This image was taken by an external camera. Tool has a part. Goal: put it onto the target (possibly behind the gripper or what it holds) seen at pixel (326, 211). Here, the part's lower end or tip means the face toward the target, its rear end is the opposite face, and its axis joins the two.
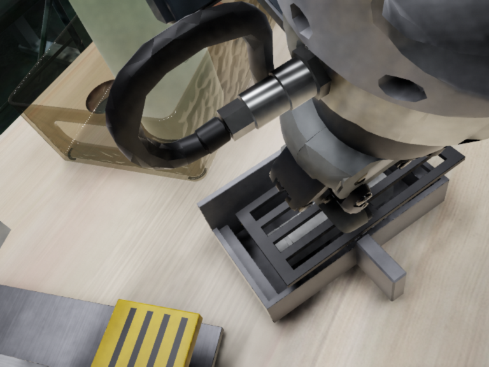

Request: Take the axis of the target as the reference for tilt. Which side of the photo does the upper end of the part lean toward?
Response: The left.
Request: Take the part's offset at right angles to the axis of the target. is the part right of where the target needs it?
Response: yes
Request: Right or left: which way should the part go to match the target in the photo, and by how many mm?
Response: Left, 13.5 mm
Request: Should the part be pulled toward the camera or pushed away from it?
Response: pulled
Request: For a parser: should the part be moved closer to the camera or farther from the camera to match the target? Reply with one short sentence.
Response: It should be moved closer to the camera.
